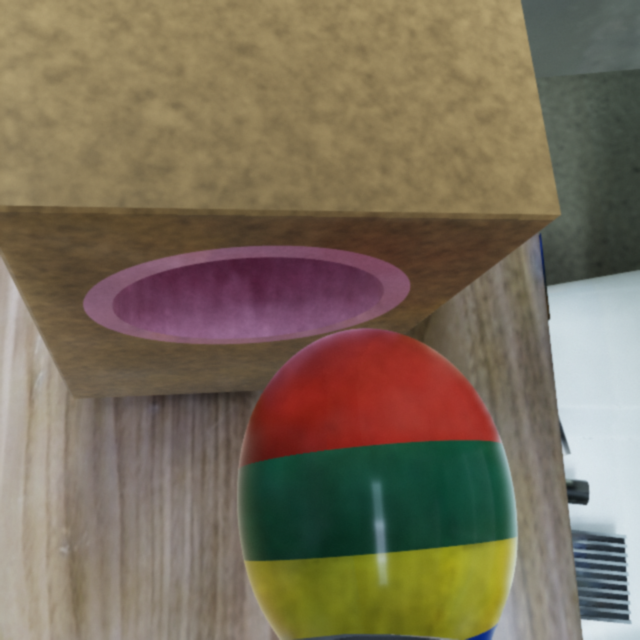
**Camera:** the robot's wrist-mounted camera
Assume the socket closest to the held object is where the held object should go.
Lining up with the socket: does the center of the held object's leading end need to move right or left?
Left
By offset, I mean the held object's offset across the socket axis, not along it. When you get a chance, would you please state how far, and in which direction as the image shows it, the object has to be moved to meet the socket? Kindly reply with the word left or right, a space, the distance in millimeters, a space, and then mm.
left 23 mm
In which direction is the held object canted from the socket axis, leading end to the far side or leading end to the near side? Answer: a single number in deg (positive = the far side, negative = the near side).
-1
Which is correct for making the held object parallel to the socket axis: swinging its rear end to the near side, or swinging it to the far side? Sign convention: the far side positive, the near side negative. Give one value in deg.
-1
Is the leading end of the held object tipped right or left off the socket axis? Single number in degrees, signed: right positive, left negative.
-1
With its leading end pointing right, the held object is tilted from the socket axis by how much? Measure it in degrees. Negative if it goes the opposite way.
-1
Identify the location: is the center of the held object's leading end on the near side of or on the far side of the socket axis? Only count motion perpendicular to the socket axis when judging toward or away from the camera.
Near side
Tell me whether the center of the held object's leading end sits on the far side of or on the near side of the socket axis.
Near side
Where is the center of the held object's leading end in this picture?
[354, 331]
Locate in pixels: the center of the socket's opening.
[250, 304]
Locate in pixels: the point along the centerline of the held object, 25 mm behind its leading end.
[367, 446]
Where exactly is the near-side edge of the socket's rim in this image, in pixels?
[236, 258]
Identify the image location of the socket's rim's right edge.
[383, 293]
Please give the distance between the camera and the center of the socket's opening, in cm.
16.7 cm
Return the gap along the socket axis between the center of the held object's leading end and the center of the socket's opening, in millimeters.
10
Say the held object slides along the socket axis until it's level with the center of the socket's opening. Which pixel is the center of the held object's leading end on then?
[349, 290]
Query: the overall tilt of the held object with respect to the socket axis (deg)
2
